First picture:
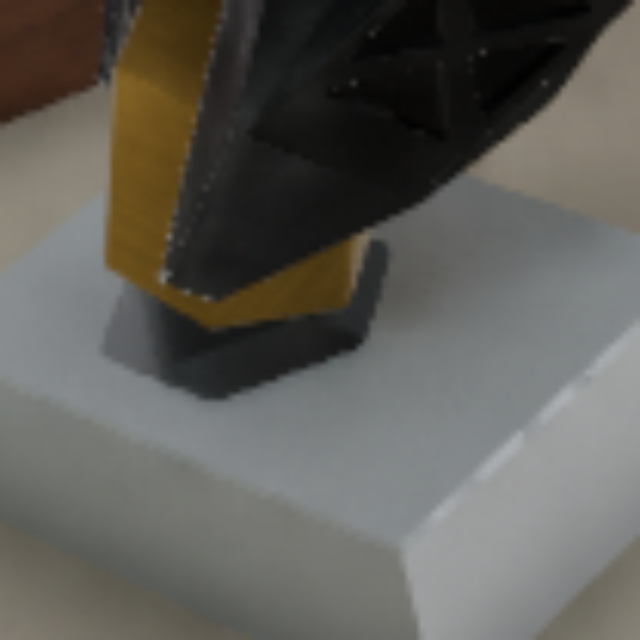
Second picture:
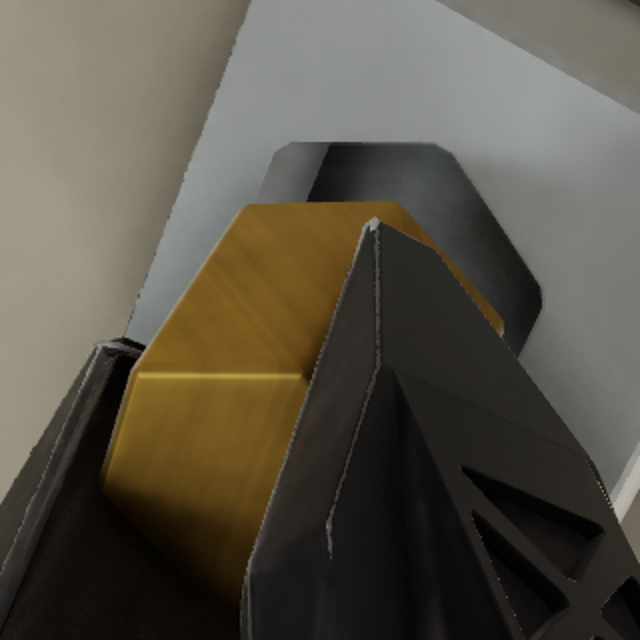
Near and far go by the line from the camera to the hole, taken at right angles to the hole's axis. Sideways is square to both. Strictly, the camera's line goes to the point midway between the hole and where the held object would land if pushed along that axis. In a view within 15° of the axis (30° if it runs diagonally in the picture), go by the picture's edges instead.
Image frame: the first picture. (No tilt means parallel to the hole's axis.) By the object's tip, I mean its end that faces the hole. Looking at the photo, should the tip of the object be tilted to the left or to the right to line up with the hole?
To the right.
